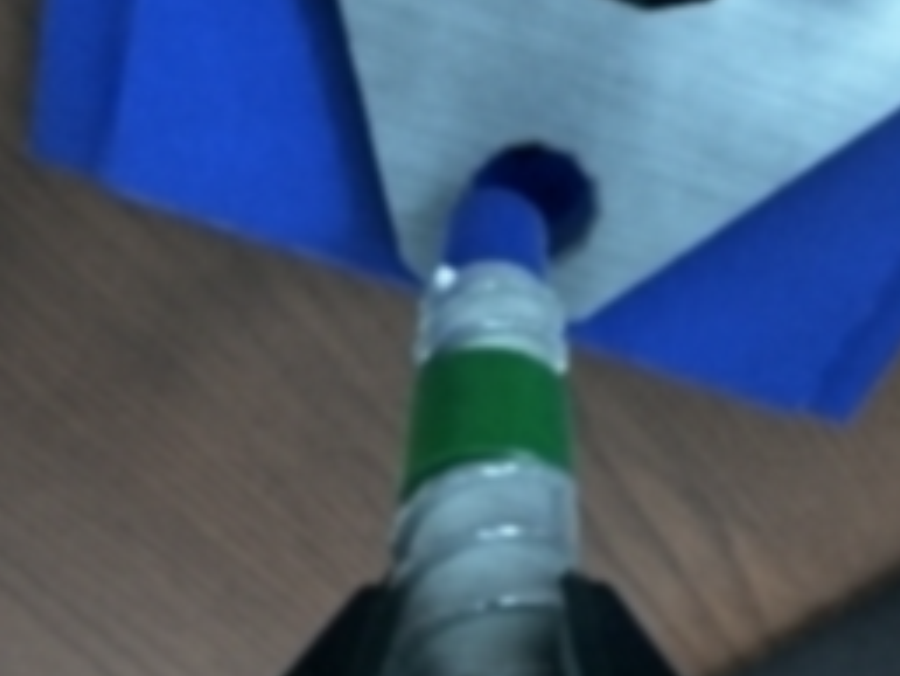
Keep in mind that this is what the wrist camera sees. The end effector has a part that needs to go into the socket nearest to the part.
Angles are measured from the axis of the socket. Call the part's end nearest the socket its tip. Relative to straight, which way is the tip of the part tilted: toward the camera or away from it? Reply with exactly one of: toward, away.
toward
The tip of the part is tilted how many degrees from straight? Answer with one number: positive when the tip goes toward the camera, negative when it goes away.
+11°
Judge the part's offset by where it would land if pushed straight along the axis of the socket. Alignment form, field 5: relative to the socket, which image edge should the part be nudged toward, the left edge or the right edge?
Right edge
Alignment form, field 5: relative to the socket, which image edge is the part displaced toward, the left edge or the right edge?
Left edge
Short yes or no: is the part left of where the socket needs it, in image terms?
Yes
